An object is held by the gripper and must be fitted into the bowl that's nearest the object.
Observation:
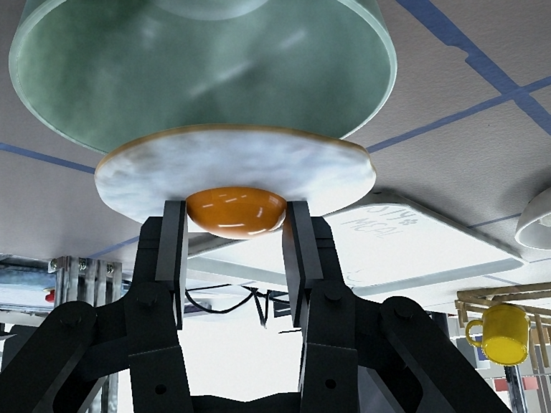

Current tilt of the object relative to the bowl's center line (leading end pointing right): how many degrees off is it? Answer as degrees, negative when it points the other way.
0.8
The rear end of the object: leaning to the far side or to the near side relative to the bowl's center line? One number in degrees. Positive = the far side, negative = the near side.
1.1
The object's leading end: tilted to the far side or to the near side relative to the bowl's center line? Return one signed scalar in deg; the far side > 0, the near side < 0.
-1.1
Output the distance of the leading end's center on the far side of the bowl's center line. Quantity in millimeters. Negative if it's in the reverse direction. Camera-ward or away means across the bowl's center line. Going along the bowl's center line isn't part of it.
16.8
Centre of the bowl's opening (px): [211, 98]
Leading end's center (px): [238, 182]
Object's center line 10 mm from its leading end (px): [239, 210]
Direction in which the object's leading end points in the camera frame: [-0.04, -0.95, 0.31]
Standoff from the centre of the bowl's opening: 22.9 mm
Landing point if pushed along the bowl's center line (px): [235, 122]
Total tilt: 1.4°
